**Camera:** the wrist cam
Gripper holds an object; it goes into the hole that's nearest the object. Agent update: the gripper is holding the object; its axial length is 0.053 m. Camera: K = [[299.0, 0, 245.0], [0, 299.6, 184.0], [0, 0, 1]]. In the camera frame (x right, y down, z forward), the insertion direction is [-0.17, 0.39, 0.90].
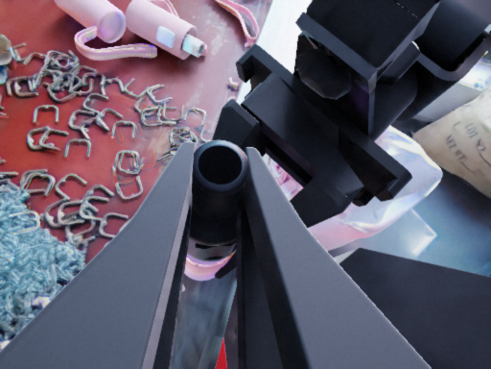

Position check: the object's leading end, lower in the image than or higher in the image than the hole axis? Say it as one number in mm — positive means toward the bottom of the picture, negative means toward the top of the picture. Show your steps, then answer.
Lower end at (210, 227), hole at (207, 236)
Gap along the axis ≈ 31.3 mm
Pushed straight in, it lands at (206, 243)
Its miss has a component of 7.8 px toward the bottom of the picture
Scale that way ≈ 2.02 px/mm
Offset = 7.8 / 2.02 = 3.9 mm
Final answer: 3.9

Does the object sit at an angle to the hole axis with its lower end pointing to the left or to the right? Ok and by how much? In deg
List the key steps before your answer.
Lower end at (210, 227)
50 mm back along its center line: (219, 169)
If it were straight, that would be at (222, 172)
The difference has a component of 2.8 px to the left
At about 4.09 px/mm, that's 2.8 / 4.09 = 0.7 mm
Its back end leans asin(0.7 / 50) = 1° that way, so its lower end points to the right
Final answer: 1° right

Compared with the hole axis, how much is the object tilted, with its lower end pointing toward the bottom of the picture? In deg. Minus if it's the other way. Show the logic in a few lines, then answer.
Lower end at (210, 227)
50 mm back along its center line: (219, 169)
If it were straight, that would be at (222, 172)
The difference has a component of 3.1 px toward the top of the picture
At about 3.68 px/mm, that's 3.1 / 3.68 = 0.8 mm
Its back end leans asin(0.8 / 50) = 1° that way, so its lower end points toward the bottom of the picture
Final answer: 1
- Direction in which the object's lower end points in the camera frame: [-0.15, 0.41, 0.90]
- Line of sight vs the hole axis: 14°
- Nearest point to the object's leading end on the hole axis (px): (211, 217)
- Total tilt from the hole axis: 1°
